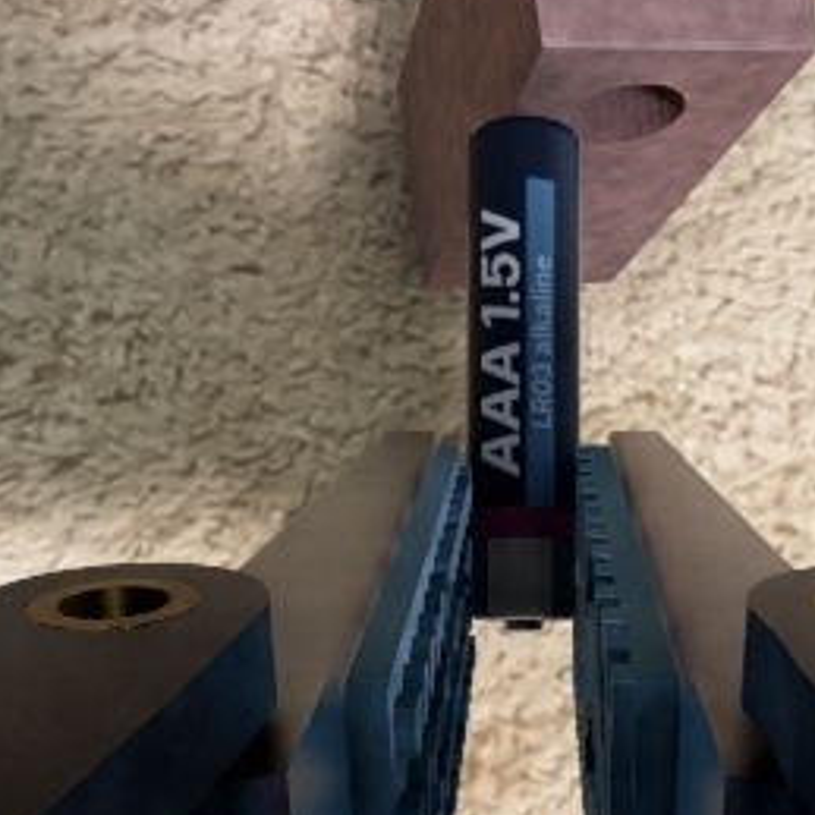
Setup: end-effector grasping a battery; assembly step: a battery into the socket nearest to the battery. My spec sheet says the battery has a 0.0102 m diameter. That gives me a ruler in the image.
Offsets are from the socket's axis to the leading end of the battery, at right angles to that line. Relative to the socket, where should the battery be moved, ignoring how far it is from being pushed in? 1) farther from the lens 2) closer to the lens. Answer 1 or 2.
1

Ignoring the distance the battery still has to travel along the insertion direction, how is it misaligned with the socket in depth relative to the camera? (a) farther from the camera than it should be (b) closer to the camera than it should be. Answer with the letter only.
b

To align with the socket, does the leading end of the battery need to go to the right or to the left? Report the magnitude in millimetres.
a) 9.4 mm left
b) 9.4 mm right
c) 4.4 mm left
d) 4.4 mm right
b

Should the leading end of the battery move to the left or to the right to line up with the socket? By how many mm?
Right, 9.4 mm

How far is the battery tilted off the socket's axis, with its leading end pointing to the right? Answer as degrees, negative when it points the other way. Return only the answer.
7.4

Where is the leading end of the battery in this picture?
(523, 137)

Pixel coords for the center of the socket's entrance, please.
(623, 115)

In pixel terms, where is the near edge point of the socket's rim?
(622, 85)

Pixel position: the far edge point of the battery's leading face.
(528, 161)

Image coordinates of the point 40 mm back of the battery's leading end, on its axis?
(523, 582)

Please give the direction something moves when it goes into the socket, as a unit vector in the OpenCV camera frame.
[-0.13, -0.99, -0.01]

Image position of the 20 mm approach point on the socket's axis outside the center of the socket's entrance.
(651, 327)

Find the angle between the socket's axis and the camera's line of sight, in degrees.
65.8°

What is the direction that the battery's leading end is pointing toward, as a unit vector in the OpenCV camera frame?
[0.00, -1.00, -0.01]

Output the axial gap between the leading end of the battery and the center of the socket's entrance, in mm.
2.9 mm

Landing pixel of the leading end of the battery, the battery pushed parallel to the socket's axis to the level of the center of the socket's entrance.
(519, 104)

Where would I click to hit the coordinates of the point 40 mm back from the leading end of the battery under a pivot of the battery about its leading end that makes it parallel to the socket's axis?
(580, 578)
